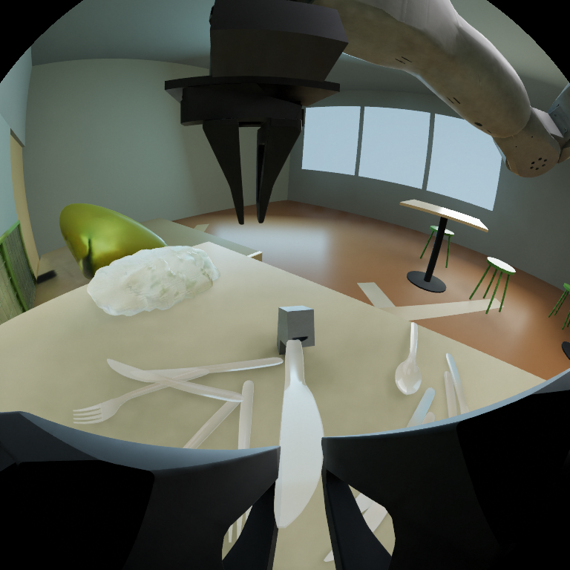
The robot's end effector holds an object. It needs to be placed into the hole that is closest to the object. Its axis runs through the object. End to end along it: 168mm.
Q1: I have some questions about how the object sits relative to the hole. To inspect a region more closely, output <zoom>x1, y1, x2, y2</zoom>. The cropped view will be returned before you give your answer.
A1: <zoom>250, 290, 350, 390</zoom>
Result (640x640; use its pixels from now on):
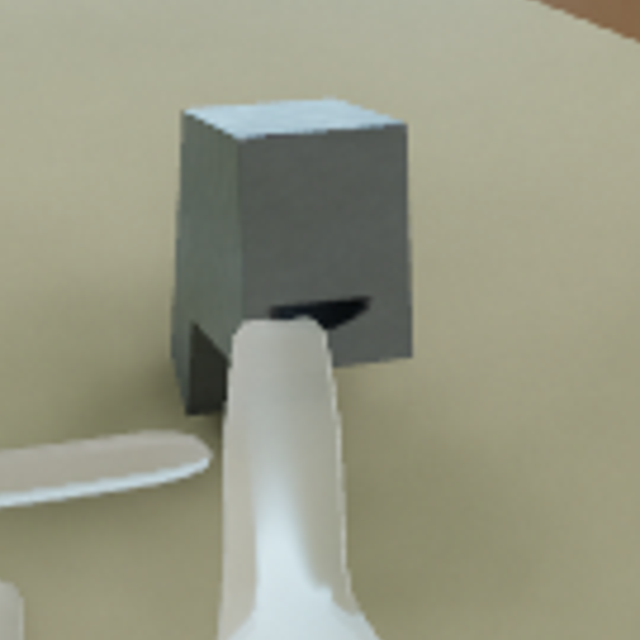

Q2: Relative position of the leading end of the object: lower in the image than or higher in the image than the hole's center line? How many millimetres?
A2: higher, 2.2 mm

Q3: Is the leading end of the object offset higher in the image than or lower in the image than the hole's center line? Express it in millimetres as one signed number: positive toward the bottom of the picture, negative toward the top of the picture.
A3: -2.2

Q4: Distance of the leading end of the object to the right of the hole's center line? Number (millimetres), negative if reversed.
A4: -9.1

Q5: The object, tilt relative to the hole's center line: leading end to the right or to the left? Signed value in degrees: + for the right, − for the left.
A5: +15

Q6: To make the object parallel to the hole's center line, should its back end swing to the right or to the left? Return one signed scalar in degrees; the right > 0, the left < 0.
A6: +15

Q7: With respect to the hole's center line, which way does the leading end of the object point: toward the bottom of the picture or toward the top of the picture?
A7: up

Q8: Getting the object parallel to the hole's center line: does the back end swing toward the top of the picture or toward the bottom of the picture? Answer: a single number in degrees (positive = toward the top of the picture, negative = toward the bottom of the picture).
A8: +2

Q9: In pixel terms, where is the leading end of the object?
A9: (279, 322)

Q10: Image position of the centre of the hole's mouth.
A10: (320, 316)

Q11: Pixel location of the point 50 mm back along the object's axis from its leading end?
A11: (286, 454)

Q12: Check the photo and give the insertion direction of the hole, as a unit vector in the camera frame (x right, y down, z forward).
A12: [-0.23, -0.01, 0.97]

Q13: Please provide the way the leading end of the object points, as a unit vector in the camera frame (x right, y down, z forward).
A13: [0.02, -0.05, 1.00]

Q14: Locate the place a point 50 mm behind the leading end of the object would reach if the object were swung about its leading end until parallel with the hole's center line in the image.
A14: (408, 433)

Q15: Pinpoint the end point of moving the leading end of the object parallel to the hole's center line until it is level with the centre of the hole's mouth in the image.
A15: (259, 305)
